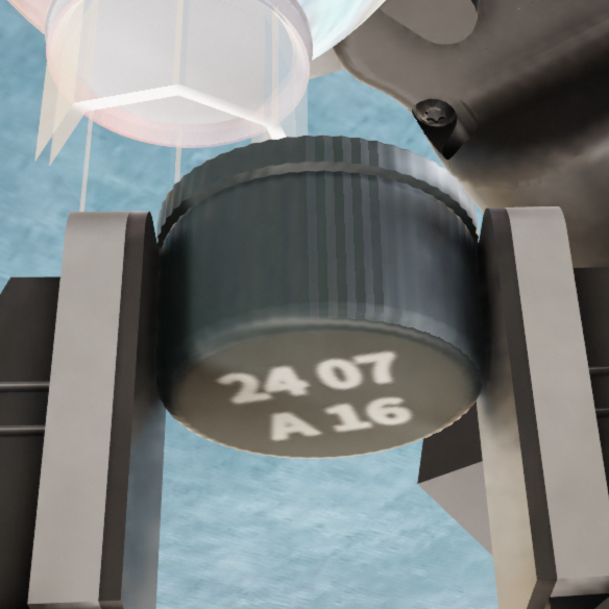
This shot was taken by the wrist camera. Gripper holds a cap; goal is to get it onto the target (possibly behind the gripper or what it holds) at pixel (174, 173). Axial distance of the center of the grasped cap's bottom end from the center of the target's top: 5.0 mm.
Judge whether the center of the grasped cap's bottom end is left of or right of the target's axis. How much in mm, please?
14 mm right
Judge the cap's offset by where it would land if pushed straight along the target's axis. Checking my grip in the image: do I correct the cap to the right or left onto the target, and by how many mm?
Left, 14 mm
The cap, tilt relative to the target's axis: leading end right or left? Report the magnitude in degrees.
1 degree left
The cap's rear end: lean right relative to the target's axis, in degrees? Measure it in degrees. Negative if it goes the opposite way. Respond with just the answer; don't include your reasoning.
1
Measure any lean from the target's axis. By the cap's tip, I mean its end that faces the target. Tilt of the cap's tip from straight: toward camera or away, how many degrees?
Toward, 3°
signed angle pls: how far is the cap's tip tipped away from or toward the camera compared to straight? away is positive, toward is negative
-3°
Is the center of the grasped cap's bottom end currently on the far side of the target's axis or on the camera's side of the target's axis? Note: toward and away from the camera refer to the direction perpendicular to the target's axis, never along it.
Far side
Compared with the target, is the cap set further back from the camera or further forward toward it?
Further back
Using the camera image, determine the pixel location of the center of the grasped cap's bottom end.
(319, 228)
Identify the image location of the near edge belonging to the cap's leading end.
(328, 133)
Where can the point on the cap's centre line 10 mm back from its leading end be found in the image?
(321, 317)
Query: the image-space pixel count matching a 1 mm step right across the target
10.5
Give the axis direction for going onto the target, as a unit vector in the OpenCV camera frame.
[-0.08, -0.85, 0.53]
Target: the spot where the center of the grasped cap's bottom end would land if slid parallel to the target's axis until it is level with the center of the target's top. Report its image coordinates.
(318, 187)
